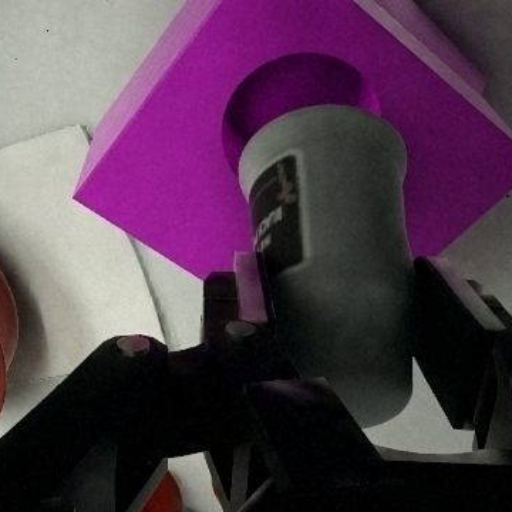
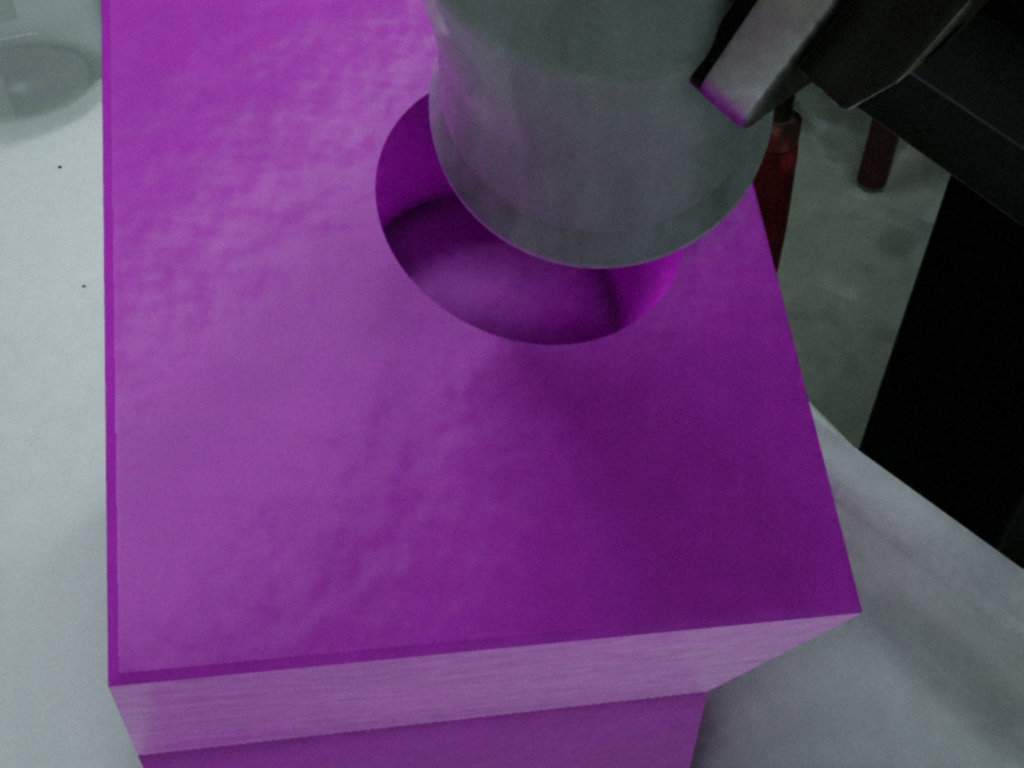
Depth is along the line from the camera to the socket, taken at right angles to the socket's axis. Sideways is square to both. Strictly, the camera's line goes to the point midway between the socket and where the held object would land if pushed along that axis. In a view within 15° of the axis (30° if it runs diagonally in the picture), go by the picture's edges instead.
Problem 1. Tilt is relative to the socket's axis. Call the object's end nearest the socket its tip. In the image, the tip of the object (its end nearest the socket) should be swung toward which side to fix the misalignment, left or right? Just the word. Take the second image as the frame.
left

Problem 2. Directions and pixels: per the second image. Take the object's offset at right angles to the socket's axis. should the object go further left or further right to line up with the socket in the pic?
further left

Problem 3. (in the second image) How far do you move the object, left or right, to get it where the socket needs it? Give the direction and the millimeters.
3.0 mm left

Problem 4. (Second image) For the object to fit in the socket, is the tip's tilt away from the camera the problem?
Yes

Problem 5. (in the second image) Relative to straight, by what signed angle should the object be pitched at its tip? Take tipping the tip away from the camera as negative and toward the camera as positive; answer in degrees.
+19°

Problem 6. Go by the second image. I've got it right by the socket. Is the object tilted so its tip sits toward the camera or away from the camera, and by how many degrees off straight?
Tip away from the camera, 19°
